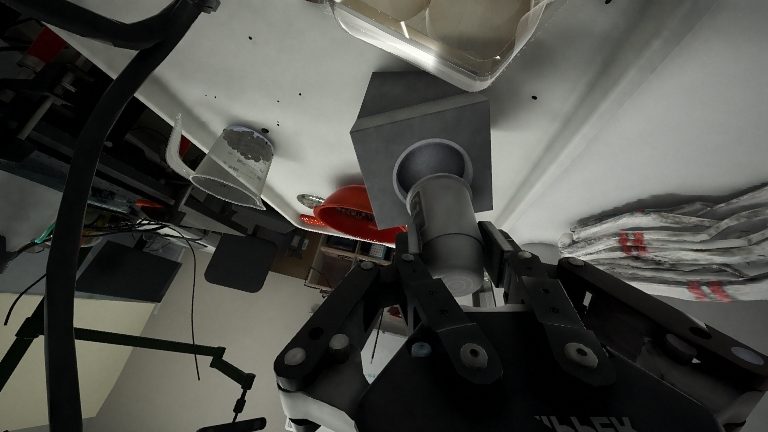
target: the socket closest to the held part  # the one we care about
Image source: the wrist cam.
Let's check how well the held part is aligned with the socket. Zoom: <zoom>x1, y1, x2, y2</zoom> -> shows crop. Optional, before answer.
<zoom>320, 80, 570, 330</zoom>
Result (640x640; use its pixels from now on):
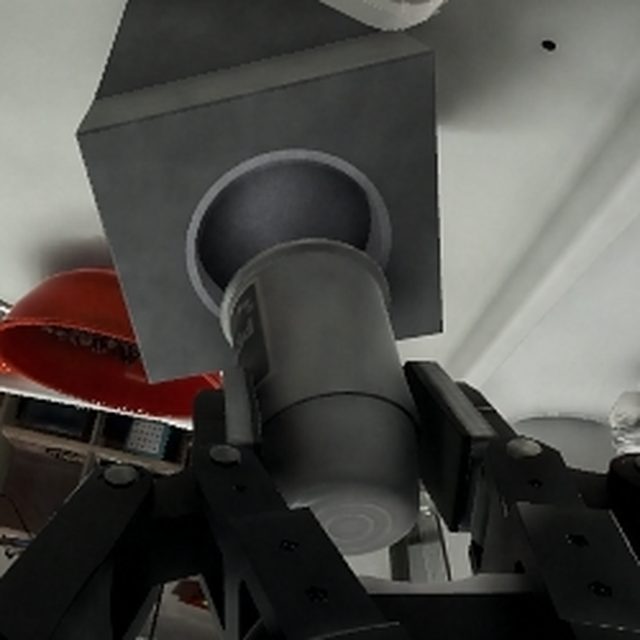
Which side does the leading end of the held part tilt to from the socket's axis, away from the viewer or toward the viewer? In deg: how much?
Toward, 10°
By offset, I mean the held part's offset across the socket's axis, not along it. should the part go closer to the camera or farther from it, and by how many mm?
closer to the camera, 15.4 mm
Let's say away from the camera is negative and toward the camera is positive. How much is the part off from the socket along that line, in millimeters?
-15.4 mm
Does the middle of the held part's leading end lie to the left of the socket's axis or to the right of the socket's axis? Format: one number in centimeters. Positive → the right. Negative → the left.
0.01
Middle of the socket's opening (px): (287, 251)
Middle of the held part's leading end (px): (303, 306)
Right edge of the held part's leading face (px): (387, 285)
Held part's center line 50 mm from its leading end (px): (333, 446)
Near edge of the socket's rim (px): (263, 164)
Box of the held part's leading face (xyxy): [220, 236, 387, 366]
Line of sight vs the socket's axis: 25°
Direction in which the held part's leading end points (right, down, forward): [0.01, -0.67, 0.74]
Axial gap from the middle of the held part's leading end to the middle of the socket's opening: 0.51 cm
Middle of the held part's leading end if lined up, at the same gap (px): (289, 258)
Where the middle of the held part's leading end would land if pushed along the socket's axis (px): (300, 298)
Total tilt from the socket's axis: 11°
